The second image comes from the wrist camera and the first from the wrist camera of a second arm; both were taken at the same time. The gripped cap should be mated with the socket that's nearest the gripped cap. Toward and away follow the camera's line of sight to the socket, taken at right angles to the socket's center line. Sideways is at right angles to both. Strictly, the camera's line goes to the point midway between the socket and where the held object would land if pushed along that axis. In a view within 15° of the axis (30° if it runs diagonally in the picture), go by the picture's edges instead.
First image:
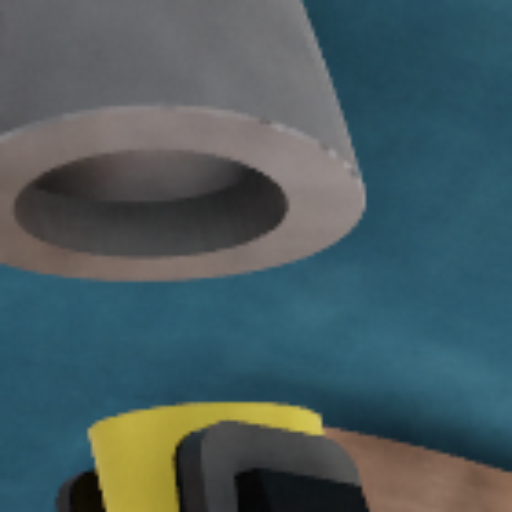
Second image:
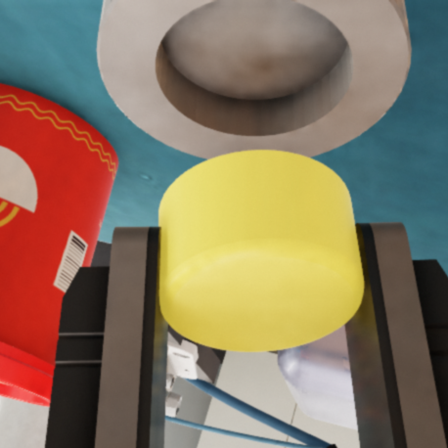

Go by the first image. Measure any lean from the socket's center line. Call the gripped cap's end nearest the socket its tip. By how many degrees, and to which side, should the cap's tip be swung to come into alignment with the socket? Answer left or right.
3 degrees, right

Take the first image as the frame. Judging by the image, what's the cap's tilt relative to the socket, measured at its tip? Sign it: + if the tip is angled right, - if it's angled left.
-3°

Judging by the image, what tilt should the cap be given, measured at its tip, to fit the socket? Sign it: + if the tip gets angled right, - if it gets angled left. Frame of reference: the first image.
3°

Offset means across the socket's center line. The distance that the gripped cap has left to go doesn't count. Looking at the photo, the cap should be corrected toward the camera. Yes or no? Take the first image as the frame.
Yes

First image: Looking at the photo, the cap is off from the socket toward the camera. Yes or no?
No

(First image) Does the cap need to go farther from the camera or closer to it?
Closer to the camera, by 0.9 mm.

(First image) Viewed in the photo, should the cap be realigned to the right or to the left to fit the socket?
Left

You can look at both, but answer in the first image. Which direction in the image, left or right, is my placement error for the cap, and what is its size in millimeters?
Right, 1.3 mm

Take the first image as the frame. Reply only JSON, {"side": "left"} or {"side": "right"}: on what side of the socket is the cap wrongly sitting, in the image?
{"side": "right"}

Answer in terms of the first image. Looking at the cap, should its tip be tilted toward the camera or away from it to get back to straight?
away
